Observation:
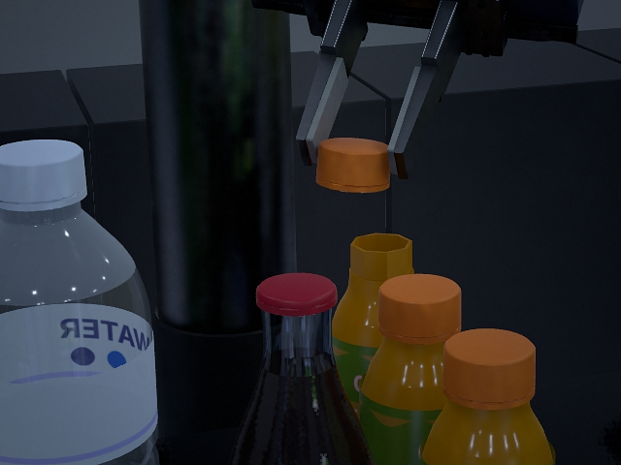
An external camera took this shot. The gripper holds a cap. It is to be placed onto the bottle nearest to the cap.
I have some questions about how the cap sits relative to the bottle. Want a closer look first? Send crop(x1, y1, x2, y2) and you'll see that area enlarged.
crop(240, 100, 450, 310)
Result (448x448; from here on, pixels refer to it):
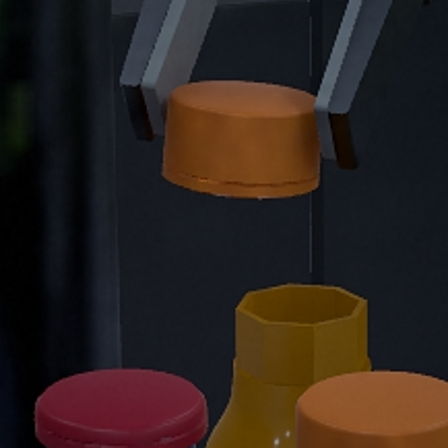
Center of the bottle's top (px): (301, 304)
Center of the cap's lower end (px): (240, 180)
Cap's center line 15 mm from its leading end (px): (245, 109)
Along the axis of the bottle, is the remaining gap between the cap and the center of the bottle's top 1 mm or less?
No
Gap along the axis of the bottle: 21.9 mm
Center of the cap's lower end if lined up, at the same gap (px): (301, 201)
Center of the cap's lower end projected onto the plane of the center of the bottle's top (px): (241, 280)
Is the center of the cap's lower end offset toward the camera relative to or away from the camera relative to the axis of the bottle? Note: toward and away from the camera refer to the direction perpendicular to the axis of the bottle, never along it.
Away
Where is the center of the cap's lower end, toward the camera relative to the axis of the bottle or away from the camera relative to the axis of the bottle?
Away
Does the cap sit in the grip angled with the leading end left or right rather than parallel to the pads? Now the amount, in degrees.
0 degrees
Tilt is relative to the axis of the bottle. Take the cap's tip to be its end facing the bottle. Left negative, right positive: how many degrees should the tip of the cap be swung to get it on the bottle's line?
5°
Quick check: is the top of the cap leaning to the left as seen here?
No.
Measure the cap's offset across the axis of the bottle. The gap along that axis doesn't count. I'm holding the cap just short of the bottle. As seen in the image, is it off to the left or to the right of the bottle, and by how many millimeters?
To the left, 12.3 mm
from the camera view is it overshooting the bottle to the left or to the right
to the left
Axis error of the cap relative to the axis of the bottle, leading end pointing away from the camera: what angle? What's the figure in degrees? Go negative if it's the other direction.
-3
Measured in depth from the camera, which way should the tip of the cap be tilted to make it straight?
Away from the camera
